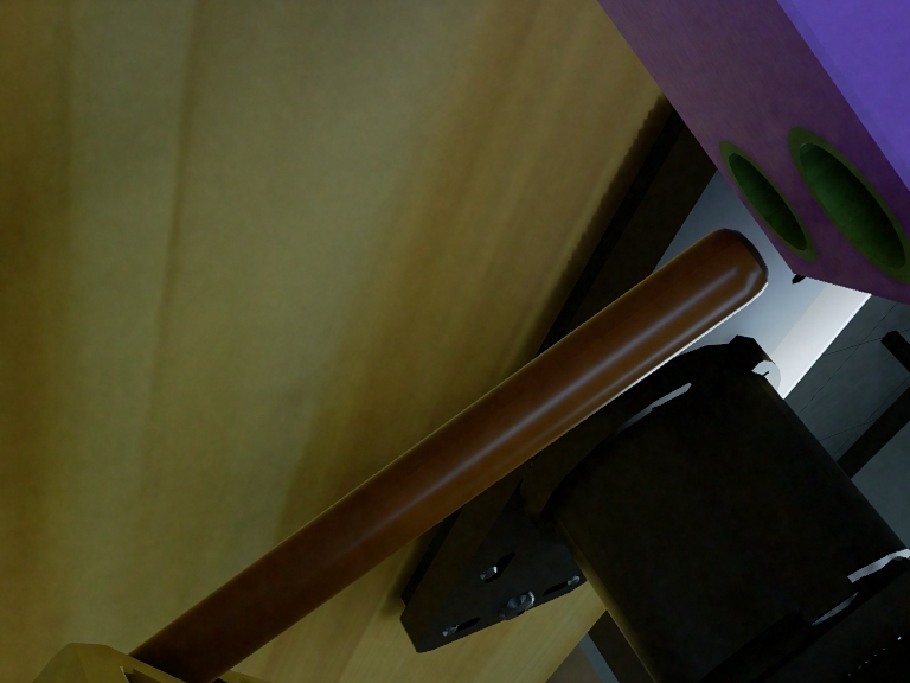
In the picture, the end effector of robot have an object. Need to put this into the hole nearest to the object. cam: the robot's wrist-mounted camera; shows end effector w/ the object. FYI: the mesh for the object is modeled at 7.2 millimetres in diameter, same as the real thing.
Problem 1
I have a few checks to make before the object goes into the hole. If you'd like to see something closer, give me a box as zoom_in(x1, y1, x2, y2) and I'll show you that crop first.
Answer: zoom_in(450, 0, 910, 460)
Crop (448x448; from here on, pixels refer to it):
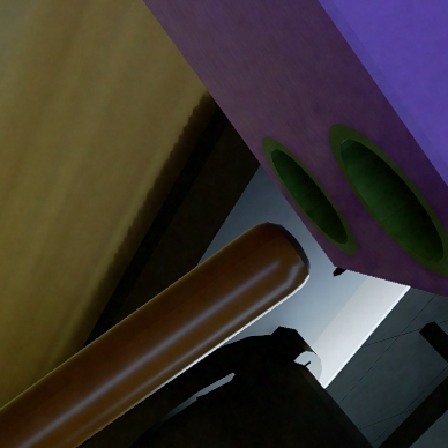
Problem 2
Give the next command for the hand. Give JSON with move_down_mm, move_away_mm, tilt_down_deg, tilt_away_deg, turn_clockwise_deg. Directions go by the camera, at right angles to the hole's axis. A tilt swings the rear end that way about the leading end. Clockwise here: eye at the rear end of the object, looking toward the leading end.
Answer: {"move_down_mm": -2.9, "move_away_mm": 5.8, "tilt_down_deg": 1, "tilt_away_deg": 0, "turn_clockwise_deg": 0}
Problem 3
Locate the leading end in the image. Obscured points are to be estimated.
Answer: [296, 243]
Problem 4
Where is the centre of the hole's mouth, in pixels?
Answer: [308, 196]
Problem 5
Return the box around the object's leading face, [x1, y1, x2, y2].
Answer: [274, 213, 319, 272]
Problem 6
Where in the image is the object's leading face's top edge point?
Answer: [274, 213]
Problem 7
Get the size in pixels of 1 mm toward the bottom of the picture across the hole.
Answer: 10.3
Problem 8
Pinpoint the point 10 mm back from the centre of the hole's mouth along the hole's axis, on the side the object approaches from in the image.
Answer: [224, 258]
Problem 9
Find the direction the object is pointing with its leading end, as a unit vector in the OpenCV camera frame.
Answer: [0.80, -0.59, -0.11]
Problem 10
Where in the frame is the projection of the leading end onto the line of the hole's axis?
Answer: [269, 225]
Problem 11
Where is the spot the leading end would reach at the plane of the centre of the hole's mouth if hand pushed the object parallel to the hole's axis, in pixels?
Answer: [338, 212]
